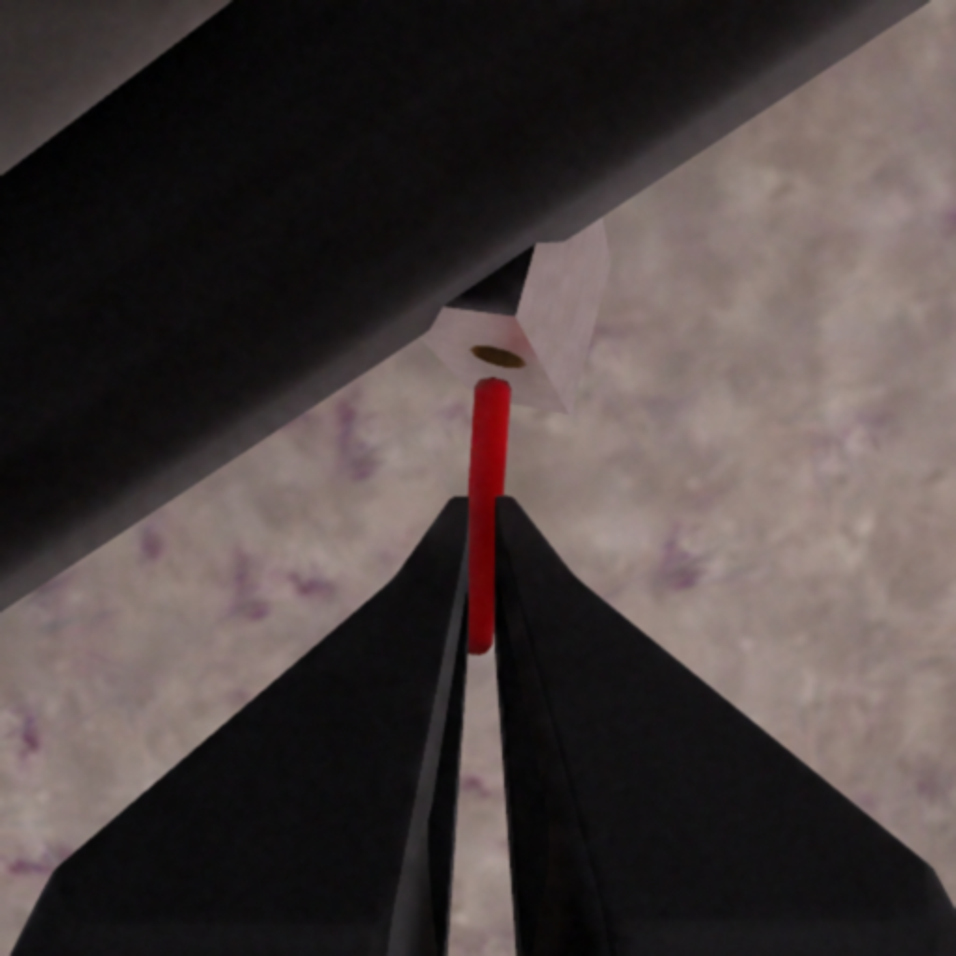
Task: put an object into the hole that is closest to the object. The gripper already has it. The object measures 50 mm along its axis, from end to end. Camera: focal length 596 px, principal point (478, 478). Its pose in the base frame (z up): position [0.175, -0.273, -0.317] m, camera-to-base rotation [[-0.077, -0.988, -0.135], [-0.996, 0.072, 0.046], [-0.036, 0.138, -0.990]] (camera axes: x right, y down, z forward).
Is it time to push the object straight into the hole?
Not yet. Tilt the object's tail end 12.1° left and 14.8° to the near side, pivoting on its leading end. Shift the object 2.9 mm to the near side. Then push it straight in.
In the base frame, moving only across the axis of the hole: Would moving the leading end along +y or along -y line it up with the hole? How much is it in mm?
0.1 mm -y
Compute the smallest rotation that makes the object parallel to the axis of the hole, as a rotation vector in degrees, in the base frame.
[2, 15, -12]
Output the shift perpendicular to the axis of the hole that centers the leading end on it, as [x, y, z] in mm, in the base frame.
[0.7, -0.1, 2.8]
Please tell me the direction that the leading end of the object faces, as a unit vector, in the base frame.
[0.99, -0.14, 0.01]
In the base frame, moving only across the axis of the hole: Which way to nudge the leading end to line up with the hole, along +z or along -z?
+z
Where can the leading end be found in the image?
(493, 377)
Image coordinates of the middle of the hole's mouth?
(498, 357)
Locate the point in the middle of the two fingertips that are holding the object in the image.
(481, 523)
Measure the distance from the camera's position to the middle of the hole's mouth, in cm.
10.1 cm
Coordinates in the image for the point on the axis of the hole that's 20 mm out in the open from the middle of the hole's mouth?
(465, 472)
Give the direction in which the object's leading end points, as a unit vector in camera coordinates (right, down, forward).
[0.06, -0.99, -0.15]
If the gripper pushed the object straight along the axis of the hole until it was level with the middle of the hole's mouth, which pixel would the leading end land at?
(497, 362)
